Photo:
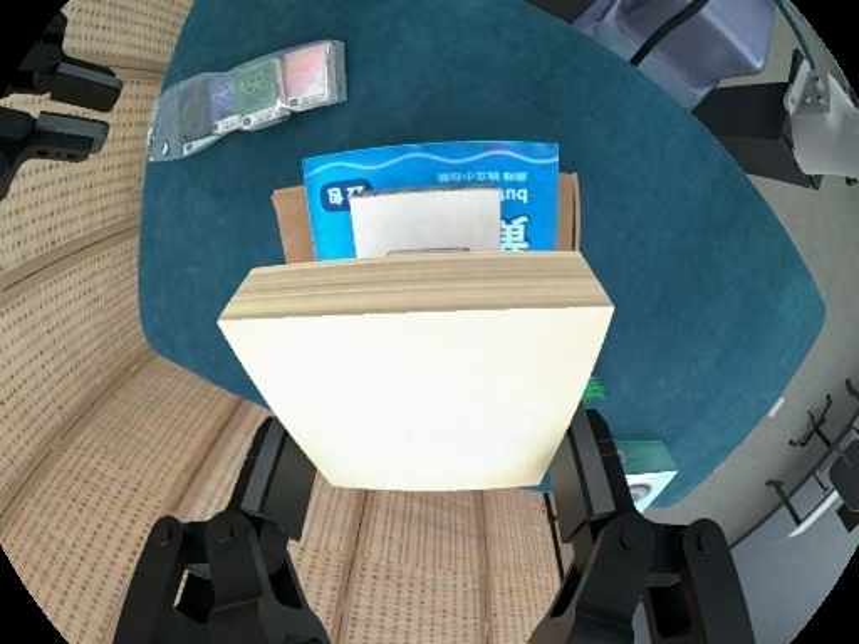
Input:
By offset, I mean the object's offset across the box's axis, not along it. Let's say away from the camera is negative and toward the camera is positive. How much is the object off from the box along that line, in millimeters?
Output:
+13 mm

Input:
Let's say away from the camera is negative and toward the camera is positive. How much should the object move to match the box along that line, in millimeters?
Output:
-13 mm

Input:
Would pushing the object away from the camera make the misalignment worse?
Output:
No

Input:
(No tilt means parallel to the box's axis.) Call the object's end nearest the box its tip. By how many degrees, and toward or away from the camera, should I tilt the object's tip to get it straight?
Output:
13 degrees, away from the camera.
